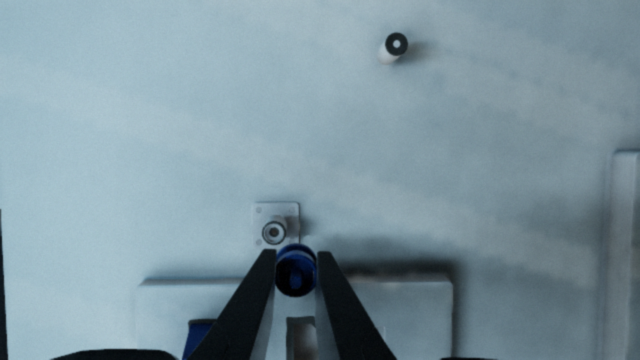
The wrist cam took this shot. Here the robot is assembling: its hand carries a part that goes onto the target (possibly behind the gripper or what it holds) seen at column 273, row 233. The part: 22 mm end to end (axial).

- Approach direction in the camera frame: [-0.05, -0.08, 1.00]
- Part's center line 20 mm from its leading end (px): (295, 281)
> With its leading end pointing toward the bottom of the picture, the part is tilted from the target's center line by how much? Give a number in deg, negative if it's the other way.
0.2
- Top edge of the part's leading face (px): (295, 242)
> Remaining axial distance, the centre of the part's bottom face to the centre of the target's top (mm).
Can't tell exactly when looking along the axis: probably 0 to 12 mm. A look from the side would help.
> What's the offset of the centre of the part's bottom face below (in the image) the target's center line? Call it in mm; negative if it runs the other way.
9.6
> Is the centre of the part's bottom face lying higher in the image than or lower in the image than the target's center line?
Lower
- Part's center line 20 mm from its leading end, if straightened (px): (295, 281)
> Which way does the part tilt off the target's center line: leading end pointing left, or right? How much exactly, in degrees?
Left, 0.2 degrees
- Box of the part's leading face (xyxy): [273, 242, 317, 284]
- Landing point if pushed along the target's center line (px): (295, 260)
